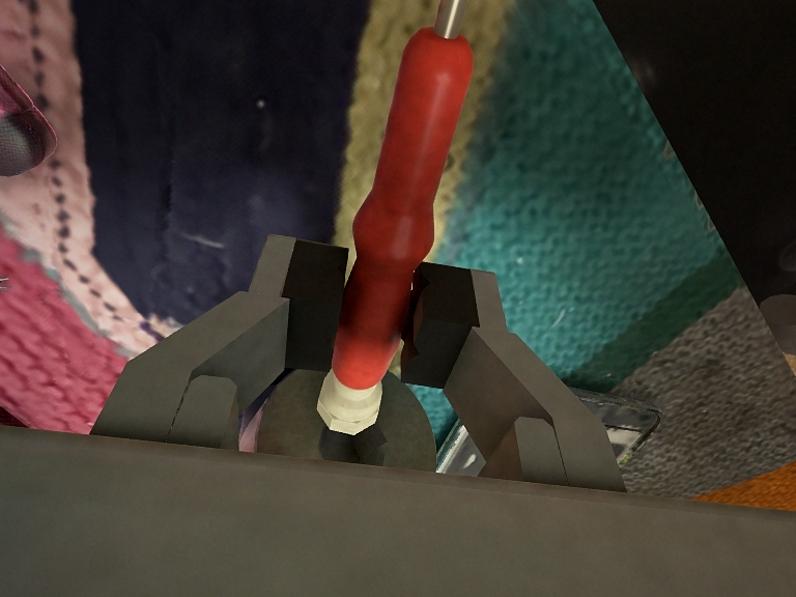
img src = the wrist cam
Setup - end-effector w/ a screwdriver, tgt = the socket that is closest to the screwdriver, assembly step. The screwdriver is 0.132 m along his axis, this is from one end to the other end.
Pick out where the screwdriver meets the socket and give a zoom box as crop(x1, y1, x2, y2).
crop(230, 220, 550, 540)
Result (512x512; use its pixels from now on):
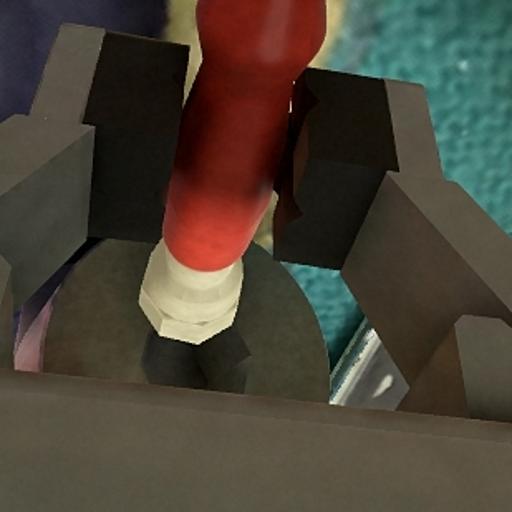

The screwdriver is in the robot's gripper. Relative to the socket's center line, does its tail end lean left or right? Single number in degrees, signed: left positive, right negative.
14.0

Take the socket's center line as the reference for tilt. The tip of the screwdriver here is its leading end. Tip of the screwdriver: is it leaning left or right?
Right.

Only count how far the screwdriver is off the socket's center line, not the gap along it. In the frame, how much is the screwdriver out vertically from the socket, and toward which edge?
8.2 mm, toward the top edge

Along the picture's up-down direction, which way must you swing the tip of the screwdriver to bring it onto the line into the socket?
Upward

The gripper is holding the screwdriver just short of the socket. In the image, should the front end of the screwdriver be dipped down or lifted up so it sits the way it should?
up

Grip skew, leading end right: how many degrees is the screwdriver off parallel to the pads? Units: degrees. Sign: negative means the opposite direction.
0.2

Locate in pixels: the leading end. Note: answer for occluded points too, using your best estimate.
(188, 299)

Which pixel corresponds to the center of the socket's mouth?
(197, 359)

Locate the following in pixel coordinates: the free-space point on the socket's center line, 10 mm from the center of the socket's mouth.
(222, 342)

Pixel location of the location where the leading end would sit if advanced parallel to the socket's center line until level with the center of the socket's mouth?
(180, 306)

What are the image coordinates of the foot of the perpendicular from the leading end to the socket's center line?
(206, 353)

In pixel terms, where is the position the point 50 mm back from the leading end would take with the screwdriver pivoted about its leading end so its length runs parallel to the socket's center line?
(350, 158)
